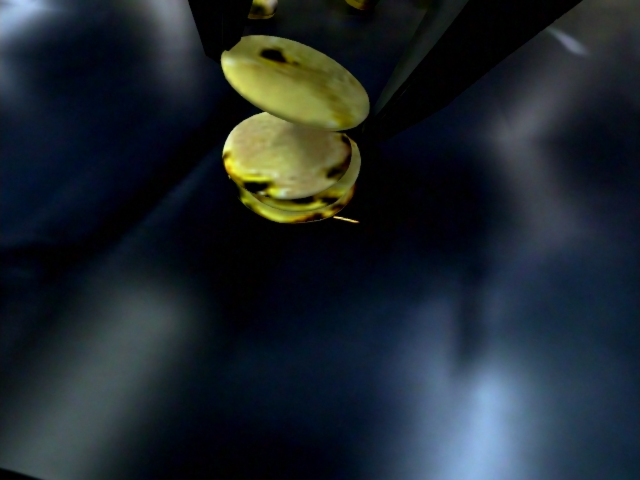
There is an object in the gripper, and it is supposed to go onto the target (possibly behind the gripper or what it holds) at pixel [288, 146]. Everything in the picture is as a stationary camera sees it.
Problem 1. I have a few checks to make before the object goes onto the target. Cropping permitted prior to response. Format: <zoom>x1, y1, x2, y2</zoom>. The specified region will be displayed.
<zoom>190, 30, 430, 270</zoom>
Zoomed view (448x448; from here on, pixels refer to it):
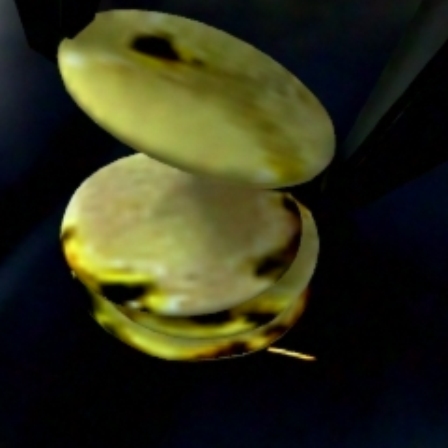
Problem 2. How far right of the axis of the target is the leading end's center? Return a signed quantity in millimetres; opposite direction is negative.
2.6
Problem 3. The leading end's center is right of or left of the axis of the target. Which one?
right
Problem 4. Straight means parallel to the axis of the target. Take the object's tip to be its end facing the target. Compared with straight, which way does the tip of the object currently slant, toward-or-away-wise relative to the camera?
Toward the camera
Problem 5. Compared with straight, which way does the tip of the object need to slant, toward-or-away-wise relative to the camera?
Away from the camera
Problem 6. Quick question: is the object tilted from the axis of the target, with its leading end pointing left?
yes
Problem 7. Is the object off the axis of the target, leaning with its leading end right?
no
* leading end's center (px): (201, 108)
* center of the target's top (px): (184, 217)
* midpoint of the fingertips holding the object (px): (193, 129)
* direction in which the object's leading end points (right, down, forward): [-0.33, 0.58, 0.74]
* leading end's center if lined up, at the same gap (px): (179, 113)
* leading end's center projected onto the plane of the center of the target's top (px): (202, 213)
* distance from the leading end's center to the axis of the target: 2.8 mm
